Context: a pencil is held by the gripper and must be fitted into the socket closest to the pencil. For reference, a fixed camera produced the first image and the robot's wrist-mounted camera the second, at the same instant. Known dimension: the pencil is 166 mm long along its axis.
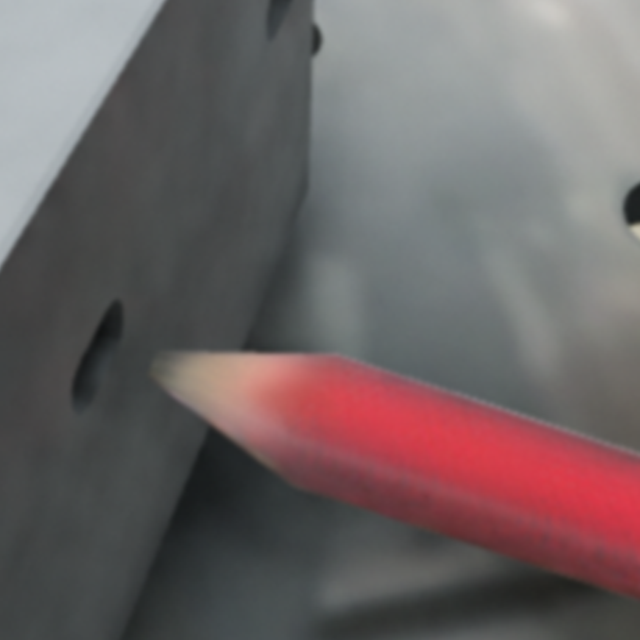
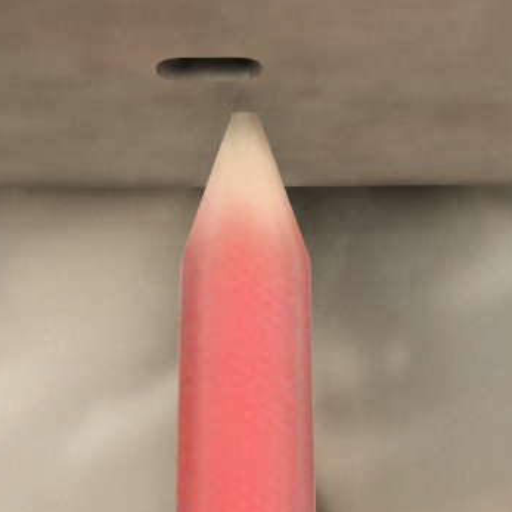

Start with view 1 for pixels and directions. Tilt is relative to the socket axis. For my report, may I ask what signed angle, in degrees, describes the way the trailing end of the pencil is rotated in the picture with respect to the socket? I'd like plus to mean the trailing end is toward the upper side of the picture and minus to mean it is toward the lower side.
-4.3°

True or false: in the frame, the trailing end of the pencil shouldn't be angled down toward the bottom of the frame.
True

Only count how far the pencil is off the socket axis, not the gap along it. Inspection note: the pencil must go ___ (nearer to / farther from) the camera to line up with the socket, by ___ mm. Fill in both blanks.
Nearer to, 5.9 mm

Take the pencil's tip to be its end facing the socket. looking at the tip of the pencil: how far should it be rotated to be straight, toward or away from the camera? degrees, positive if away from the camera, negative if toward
+5.2°

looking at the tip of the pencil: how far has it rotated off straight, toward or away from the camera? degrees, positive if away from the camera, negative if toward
-5.2°

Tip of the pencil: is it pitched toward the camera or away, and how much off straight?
Toward, 5.2°
